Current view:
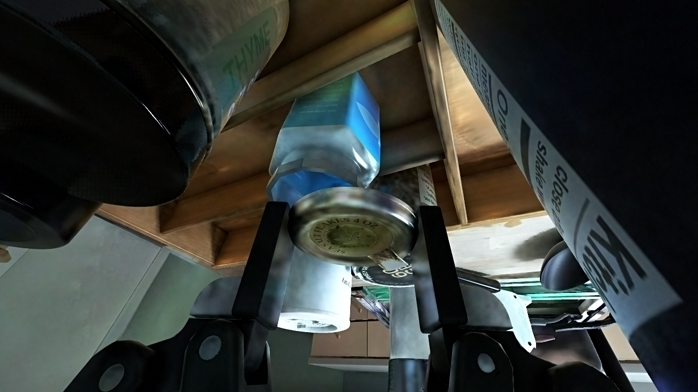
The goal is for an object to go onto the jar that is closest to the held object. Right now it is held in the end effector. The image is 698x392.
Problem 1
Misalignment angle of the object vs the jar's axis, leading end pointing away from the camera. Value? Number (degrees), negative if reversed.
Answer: -1
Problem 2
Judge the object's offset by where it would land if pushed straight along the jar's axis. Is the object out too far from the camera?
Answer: No
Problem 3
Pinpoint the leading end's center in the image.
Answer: (352, 227)
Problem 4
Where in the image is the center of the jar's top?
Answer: (317, 202)
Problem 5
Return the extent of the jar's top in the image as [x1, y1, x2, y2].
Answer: [266, 167, 366, 228]
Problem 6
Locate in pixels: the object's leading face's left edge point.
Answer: (288, 219)
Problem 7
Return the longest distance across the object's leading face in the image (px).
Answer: 131
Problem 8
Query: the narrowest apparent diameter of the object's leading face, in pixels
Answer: 68
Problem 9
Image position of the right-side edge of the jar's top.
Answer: (366, 208)
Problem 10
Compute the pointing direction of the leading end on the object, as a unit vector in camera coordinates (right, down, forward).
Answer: [0.07, -0.78, 0.62]
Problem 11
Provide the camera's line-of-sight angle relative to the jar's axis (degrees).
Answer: 54
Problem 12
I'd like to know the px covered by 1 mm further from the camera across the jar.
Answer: 1.4
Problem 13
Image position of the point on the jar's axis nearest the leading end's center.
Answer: (312, 229)
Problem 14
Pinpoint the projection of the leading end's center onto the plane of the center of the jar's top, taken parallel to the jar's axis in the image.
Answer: (354, 200)
